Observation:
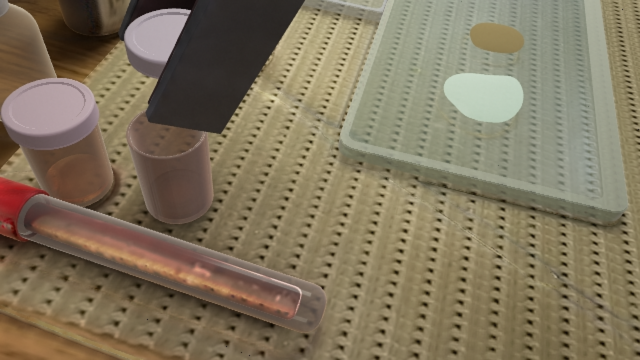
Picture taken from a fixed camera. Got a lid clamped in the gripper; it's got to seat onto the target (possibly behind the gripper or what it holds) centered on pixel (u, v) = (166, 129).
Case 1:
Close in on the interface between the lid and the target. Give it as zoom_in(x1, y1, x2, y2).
zoom_in(60, 0, 290, 230)
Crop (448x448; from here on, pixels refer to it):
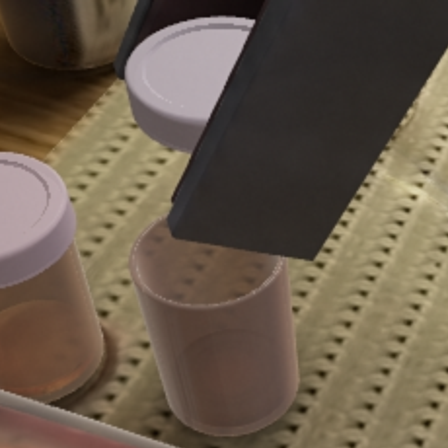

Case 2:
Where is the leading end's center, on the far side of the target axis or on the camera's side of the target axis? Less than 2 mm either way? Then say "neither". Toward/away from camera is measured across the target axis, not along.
far side

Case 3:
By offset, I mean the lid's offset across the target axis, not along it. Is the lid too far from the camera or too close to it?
Too far from the camera, by 11.2 mm.
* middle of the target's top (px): (208, 253)
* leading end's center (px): (222, 100)
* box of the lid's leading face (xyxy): [132, 49, 311, 156]
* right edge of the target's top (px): (286, 242)
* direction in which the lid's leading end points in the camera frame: [-0.07, 0.64, 0.76]

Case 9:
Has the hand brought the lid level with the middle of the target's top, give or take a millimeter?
no
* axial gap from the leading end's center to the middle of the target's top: 16.9 mm
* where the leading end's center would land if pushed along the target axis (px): (237, 195)
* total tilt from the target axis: 1°
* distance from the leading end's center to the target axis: 12.4 mm
